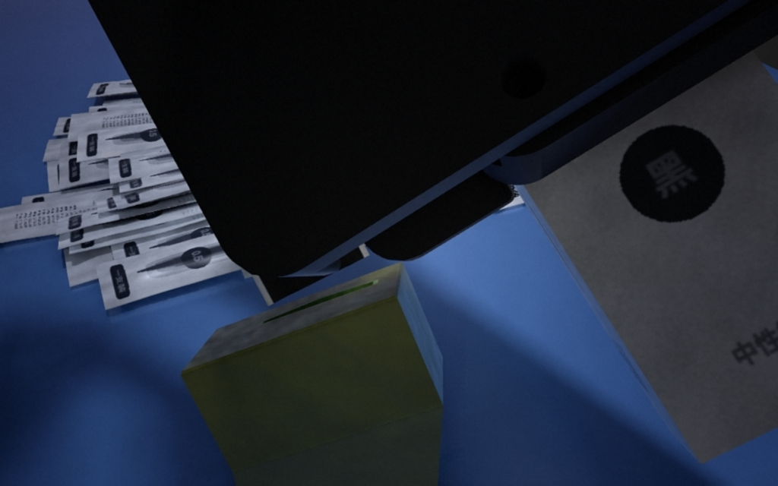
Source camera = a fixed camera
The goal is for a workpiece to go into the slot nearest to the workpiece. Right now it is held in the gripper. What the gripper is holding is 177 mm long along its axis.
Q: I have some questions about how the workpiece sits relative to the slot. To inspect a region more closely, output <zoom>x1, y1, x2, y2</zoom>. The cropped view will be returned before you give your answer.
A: <zoom>230, 170, 480, 420</zoom>
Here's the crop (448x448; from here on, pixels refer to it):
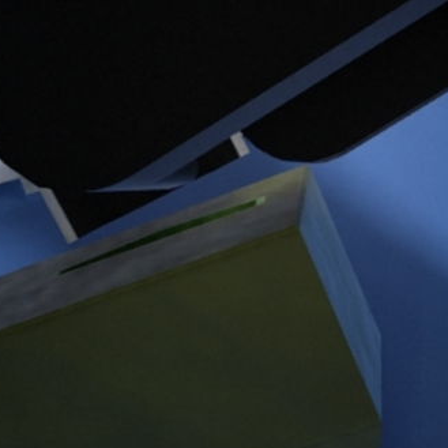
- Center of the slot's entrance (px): [156, 236]
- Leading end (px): [159, 197]
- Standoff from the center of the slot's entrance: 5.1 mm
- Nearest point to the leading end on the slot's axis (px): [140, 201]
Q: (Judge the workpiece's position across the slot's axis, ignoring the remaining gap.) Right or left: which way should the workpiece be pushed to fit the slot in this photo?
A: It should be pushed to the left.
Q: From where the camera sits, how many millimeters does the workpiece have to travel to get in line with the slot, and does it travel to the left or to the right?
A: 2.3 mm, to the left
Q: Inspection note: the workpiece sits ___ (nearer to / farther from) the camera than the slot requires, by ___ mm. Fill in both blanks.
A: Nearer to, 2.5 mm
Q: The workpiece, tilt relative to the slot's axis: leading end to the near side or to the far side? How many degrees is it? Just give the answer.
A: Near side, 0.9°
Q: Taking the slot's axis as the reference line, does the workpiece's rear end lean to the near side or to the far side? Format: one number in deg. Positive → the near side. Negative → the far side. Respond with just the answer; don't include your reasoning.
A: -0.9
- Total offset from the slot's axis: 3.4 mm
